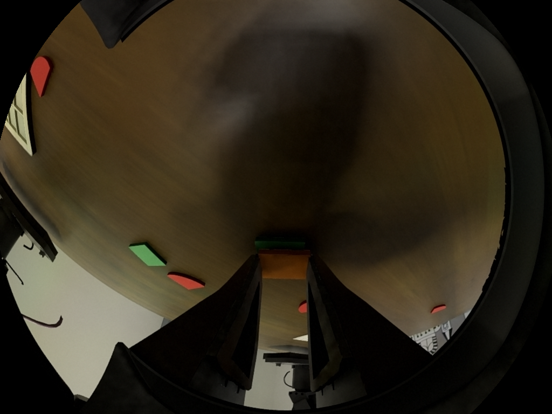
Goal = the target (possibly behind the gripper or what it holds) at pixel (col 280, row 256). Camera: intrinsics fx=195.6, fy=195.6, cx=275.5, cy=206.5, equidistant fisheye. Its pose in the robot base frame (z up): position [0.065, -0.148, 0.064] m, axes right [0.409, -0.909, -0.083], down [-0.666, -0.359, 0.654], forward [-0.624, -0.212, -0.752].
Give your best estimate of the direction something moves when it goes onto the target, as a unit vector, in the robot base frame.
[0.00, 0.00, -1.00]
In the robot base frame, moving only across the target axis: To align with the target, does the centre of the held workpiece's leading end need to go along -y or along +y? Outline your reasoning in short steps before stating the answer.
Move right ≈ -2.4 mm, along [0.40, -0.92, 0.00]
Move to the far side ≈ -0.9 mm, along [-0.92, -0.40, 0.00]
y: -2.4 × -0.92 + -0.9 × -0.4 = 2.6 mm
Answer: +y
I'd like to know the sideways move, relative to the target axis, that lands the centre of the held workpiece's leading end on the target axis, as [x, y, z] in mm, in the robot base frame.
[-0.2, 2.6, 0.0]
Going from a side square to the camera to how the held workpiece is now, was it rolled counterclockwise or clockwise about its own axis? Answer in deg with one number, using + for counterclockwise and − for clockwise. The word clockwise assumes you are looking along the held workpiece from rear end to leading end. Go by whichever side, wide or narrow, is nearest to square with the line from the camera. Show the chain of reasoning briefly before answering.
Across its leading end, its midline runs from [261, 262] to [307, 263]
Square to the camera, that would run from [261, 261] to [307, 263]
So it's rolled about 1° counterclockwise
Answer: 1
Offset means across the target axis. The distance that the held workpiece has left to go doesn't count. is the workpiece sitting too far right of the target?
yes
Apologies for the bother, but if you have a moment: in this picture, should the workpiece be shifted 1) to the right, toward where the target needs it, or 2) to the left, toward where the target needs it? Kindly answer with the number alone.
2
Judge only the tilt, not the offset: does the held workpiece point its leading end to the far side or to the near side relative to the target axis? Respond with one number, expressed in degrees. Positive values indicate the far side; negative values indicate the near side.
-1
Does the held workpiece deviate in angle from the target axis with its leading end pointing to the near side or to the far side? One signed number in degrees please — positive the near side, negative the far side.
1
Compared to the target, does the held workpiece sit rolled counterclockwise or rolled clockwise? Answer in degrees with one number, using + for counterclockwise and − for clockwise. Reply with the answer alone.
-1
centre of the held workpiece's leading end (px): [284, 262]
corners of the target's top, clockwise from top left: [254, 241], [305, 242], [302, 269], [259, 267]
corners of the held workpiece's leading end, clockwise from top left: [258, 248], [310, 249], [305, 274], [263, 273]
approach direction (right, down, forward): [0.08, -0.65, 0.75]
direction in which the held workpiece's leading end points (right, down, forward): [0.06, -0.67, 0.74]
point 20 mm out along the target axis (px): [277, 290]
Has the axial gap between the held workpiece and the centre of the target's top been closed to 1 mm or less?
no
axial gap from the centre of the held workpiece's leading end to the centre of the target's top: 3.2 mm
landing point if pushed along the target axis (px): [284, 257]
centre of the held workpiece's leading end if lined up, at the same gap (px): [279, 261]
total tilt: 2°
